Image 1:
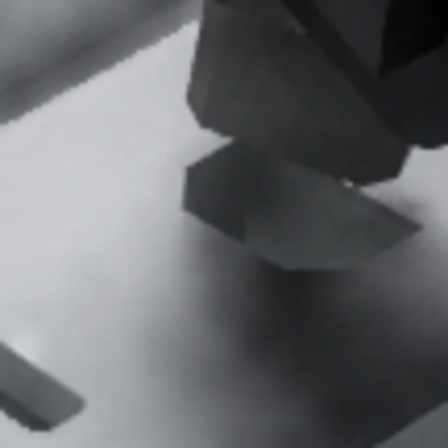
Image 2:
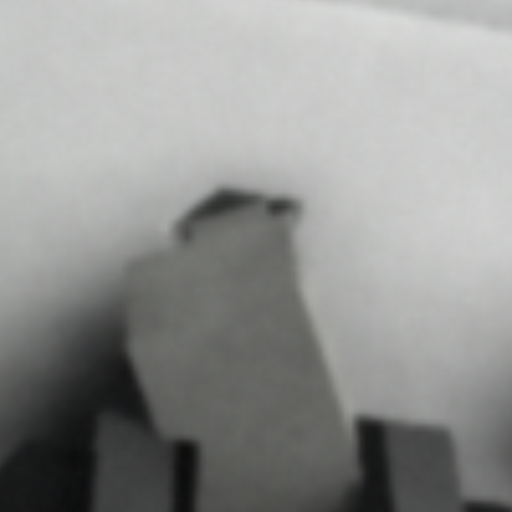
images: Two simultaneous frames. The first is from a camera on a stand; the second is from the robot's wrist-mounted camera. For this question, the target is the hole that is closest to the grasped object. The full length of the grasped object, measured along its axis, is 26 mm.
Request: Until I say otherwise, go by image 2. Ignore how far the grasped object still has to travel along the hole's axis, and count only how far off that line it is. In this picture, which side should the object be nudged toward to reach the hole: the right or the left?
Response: It should be nudged toward the left.

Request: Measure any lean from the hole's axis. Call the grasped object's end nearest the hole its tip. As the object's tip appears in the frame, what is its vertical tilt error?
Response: Tip tilted up

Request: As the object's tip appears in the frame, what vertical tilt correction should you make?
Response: Tip tilted down
